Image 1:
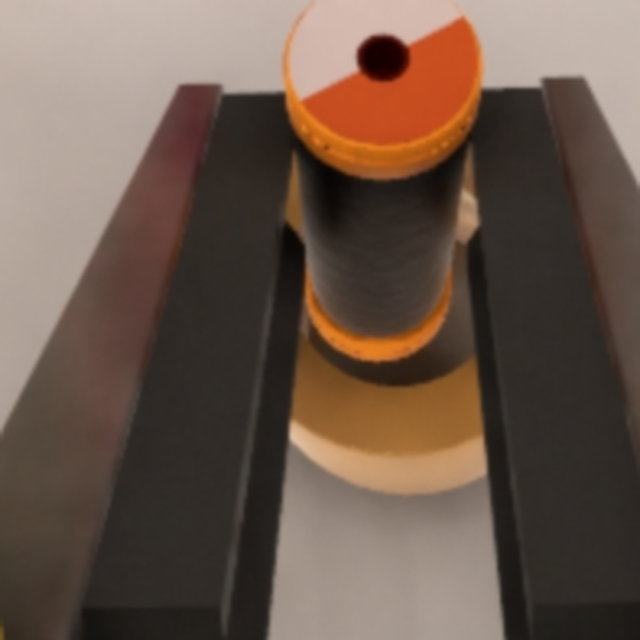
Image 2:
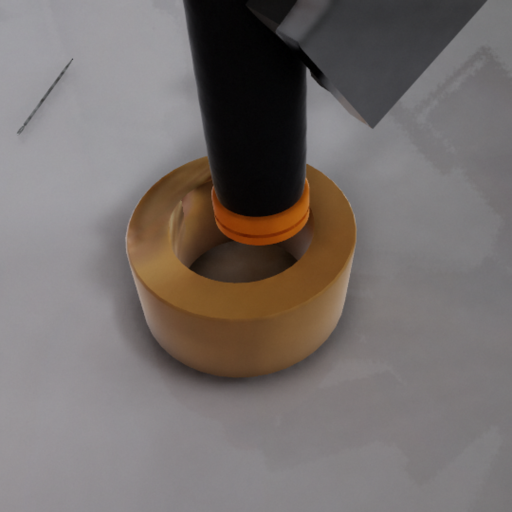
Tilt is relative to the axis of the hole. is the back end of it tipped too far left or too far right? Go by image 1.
right
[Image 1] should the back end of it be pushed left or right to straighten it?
left
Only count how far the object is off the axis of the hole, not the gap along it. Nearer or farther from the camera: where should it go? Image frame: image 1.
farther
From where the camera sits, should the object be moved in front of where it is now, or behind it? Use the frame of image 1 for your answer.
behind
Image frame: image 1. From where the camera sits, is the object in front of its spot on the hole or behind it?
in front
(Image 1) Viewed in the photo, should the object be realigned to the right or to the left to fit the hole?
Right
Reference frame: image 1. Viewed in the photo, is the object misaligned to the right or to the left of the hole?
Left
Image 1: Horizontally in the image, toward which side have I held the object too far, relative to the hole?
The left.
